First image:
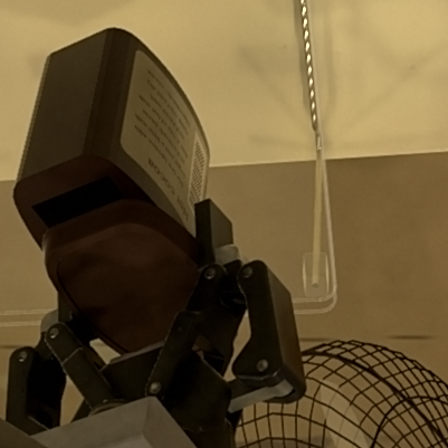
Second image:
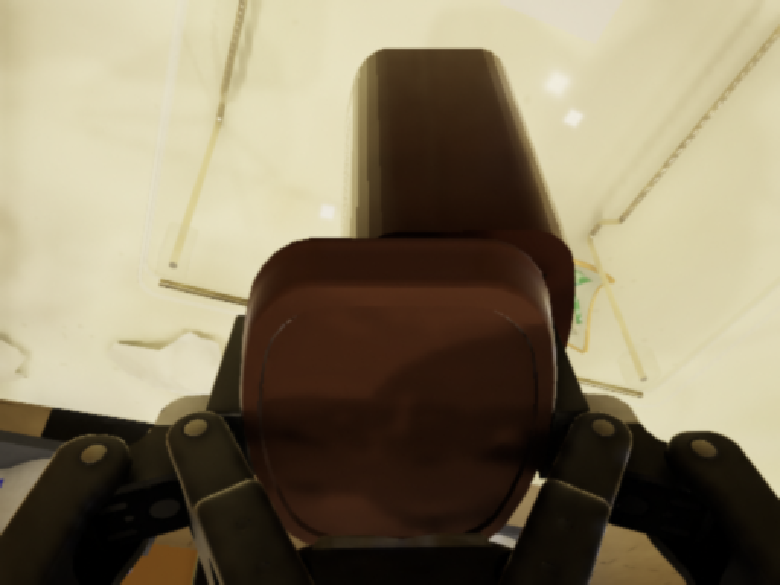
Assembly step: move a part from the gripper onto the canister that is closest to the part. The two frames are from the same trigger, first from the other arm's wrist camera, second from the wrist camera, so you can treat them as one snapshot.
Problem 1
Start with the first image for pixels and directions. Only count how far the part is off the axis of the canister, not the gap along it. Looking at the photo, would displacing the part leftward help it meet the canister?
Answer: Yes
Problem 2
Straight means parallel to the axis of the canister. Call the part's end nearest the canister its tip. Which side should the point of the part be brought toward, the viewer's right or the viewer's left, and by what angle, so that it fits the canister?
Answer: The viewer's right, 5°
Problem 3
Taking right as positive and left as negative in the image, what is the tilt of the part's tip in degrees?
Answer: -5°
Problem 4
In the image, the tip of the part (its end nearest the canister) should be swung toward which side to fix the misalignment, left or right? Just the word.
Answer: right
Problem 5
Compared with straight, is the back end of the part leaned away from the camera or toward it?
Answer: Away from the camera
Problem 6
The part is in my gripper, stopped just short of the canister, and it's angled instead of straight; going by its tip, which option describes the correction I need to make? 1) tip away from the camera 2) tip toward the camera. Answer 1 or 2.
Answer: 1
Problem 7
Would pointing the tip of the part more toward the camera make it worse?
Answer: Yes
